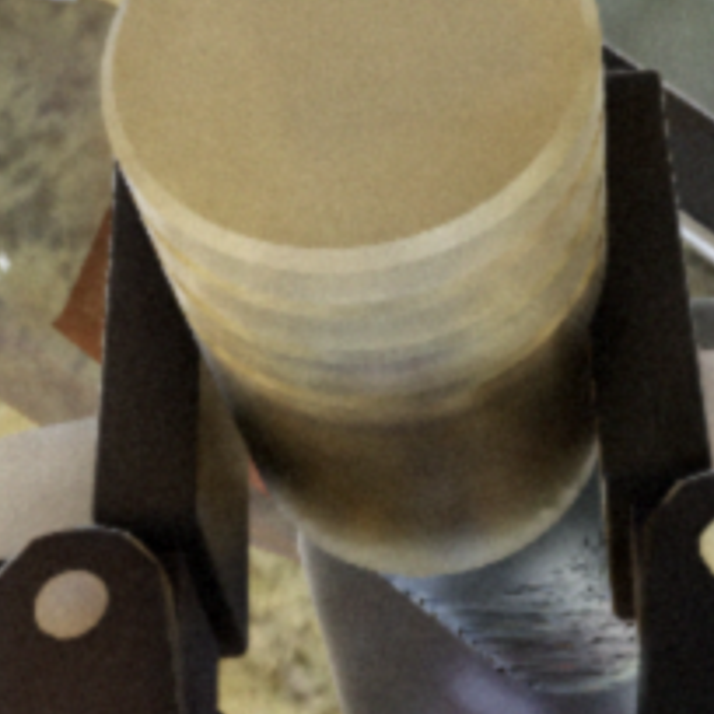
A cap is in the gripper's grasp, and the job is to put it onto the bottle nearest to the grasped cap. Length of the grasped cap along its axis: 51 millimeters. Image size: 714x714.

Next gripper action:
Swing the cap's upper end 9° left and 8° down in the image, pivoting on its leading end. Move the cap 1 mm left and 2 mm up in the image. Then guide it straight on.

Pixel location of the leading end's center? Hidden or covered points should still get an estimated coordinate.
x=426, y=406

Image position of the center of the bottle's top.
x=464, y=439

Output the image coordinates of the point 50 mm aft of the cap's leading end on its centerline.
x=348, y=54

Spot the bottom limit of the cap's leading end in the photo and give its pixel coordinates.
x=424, y=577

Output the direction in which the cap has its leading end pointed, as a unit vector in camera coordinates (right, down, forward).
[0.10, 0.52, 0.85]

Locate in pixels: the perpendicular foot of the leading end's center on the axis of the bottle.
x=418, y=383

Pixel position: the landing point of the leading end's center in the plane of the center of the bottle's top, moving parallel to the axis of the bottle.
x=472, y=461
